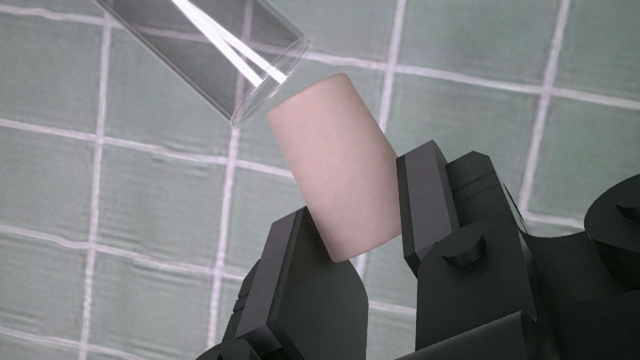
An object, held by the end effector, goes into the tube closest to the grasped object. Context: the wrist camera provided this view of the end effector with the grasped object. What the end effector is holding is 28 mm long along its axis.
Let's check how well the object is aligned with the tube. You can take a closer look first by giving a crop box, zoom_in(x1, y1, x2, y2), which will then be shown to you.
zoom_in(210, 0, 570, 360)
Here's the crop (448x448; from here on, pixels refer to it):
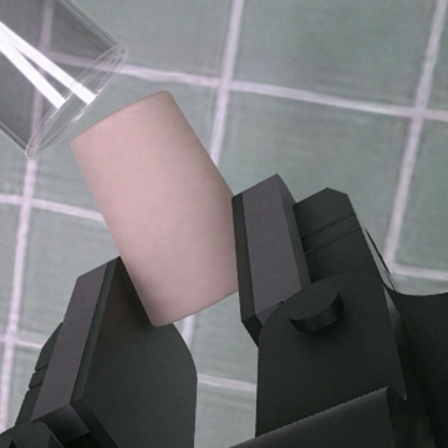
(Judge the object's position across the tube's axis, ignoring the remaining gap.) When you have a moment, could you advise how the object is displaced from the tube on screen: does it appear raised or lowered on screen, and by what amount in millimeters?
Raised, 2.3 mm
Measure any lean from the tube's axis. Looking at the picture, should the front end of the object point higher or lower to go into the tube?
lower
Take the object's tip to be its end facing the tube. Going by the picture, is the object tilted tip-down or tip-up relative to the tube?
tip-up
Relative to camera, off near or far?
Far
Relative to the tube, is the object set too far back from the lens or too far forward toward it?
Too far back from the lens, 4.5 mm.
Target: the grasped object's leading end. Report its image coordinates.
(118, 116)
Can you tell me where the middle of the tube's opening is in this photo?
(81, 106)
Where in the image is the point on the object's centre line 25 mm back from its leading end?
(204, 276)
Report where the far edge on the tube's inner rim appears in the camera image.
(87, 111)
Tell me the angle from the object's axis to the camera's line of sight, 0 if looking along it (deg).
84°
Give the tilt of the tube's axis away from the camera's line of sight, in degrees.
82°
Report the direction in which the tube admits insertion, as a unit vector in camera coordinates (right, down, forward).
[-0.75, -0.67, 0.01]
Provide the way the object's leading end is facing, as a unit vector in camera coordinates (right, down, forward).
[-0.47, -0.88, -0.01]
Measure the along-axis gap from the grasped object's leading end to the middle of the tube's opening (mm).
4.1 mm
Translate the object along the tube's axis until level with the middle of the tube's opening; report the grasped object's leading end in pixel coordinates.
(96, 96)
